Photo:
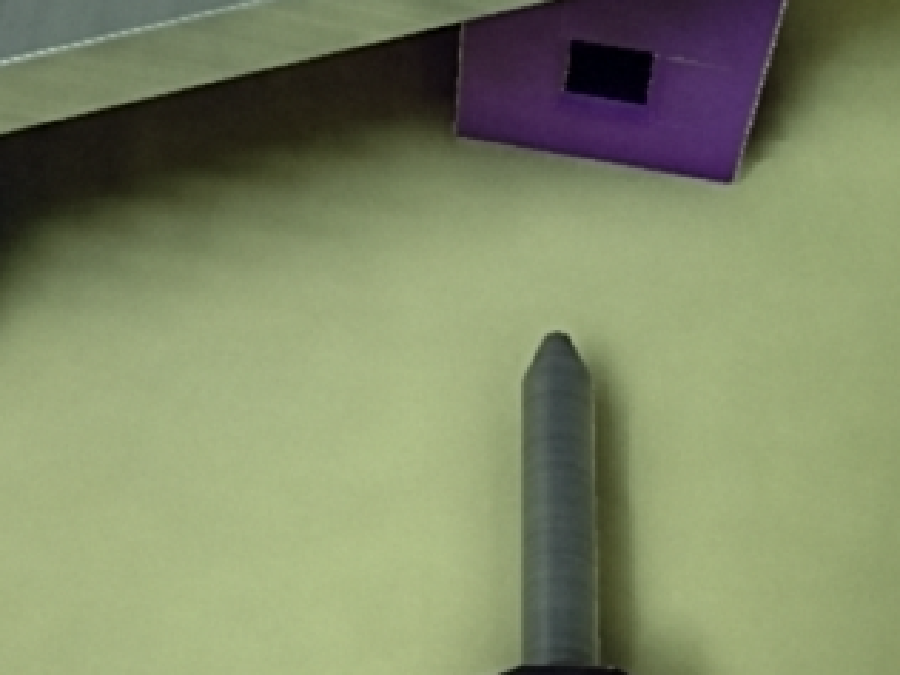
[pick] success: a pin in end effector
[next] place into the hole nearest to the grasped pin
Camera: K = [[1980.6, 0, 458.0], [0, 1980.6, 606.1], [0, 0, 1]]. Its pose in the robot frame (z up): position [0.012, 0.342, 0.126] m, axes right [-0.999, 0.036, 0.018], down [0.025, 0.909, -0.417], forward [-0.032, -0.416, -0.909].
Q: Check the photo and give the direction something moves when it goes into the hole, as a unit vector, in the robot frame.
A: [-0.22, -0.97, 0.02]

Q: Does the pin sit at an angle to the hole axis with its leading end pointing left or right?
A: Left

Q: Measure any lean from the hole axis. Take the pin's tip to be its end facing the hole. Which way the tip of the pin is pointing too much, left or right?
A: It points too much to the left.

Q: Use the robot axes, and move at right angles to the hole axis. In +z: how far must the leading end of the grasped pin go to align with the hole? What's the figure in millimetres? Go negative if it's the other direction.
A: 2

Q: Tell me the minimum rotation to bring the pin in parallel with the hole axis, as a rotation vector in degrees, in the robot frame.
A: [-5, 1, -10]

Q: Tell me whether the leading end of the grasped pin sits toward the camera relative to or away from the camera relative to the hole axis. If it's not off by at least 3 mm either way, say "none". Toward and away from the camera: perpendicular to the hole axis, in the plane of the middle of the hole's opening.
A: none

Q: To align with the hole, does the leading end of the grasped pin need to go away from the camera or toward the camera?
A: Toward

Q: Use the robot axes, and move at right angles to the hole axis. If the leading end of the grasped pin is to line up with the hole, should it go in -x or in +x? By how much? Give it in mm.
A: 0 mm

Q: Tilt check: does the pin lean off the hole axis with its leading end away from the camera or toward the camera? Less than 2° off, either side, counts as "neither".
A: Away

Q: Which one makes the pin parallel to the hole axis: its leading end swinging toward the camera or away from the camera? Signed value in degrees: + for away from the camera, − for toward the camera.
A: -6
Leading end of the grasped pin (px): [556, 336]
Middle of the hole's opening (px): [607, 78]
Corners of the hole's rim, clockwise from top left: [568, 43], [653, 57], [644, 112], [563, 98]
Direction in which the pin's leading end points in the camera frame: [0.02, -0.88, 0.48]
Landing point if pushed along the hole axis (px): [604, 98]
